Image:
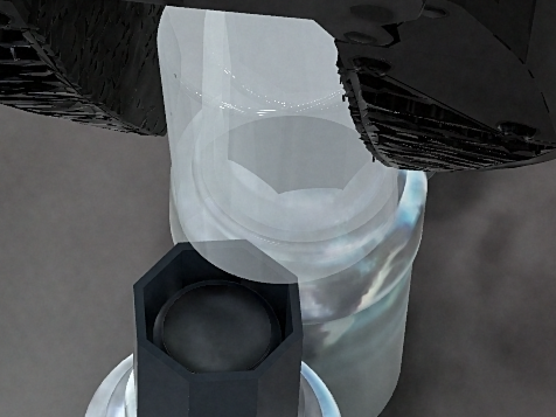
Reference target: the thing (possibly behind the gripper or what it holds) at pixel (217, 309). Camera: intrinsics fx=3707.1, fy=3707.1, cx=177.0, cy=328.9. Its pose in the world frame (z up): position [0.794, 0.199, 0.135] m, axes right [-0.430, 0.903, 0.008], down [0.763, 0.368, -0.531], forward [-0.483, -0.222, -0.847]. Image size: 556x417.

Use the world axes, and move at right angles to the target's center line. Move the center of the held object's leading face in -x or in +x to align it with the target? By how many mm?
+x, 10.0 mm
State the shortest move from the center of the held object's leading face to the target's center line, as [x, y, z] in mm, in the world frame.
[10.0, -5.8, 0.0]
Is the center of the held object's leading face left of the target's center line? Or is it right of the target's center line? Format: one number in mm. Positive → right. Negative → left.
9.2
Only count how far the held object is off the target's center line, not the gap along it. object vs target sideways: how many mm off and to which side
9.2 mm, right
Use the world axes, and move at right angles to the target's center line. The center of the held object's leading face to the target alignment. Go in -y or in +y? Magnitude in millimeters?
-y, 5.8 mm
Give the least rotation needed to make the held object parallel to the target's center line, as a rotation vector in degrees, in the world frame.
[-7, 4, 0]
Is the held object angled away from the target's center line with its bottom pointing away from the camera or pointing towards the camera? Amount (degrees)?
Towards, 6.3 degrees
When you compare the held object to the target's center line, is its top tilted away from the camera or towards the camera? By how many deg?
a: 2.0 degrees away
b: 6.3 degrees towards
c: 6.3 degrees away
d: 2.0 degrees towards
c
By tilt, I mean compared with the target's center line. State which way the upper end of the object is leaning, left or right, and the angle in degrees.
Left, 5.4 degrees
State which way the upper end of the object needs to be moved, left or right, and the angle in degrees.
Right, 5.4 degrees
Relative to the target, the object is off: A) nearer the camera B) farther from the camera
B
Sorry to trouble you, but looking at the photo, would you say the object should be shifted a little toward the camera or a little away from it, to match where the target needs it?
toward
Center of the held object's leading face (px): [287, 198]
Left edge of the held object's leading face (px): [177, 199]
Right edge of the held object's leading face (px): [398, 196]
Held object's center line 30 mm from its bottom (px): [274, 53]
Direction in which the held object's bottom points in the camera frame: [0.08, 0.62, 0.78]
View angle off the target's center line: 32.4 degrees
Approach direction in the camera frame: [-0.01, 0.53, 0.85]
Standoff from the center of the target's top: 19.3 mm
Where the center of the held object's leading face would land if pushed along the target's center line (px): [282, 272]
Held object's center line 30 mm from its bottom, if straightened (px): [294, 73]
